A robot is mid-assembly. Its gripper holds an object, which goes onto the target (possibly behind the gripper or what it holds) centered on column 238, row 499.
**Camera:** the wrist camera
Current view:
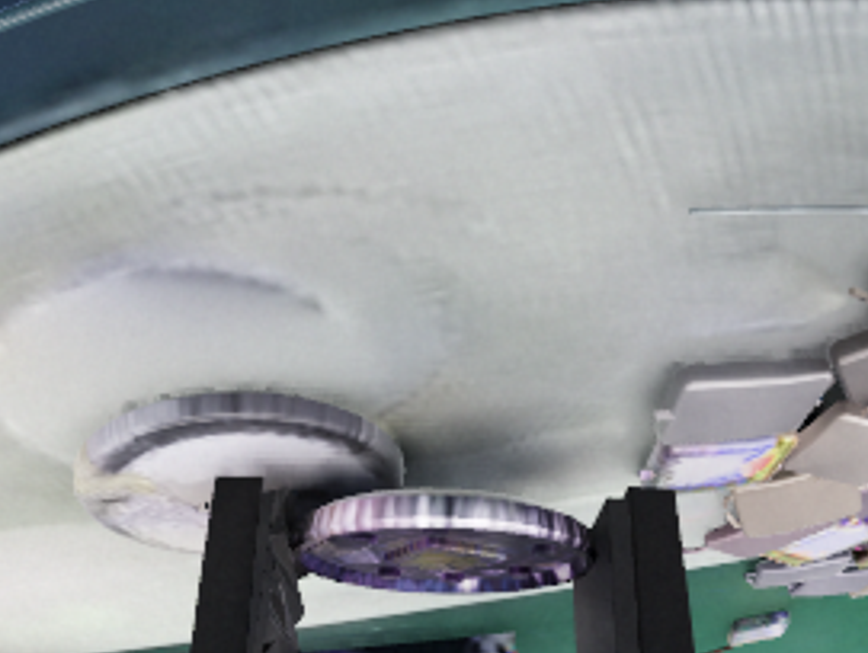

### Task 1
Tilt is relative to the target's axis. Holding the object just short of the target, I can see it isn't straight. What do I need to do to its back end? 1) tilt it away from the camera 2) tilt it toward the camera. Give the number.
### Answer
2
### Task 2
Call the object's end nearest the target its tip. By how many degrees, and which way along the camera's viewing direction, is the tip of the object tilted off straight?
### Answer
8° toward the camera
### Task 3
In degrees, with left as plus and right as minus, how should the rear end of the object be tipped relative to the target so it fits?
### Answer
-7°
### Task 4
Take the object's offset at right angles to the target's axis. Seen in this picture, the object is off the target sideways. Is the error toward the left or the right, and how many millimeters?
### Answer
Toward the right, 30.0 mm
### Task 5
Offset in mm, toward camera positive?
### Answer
4.3 mm
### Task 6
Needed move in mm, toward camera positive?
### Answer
-4.3 mm
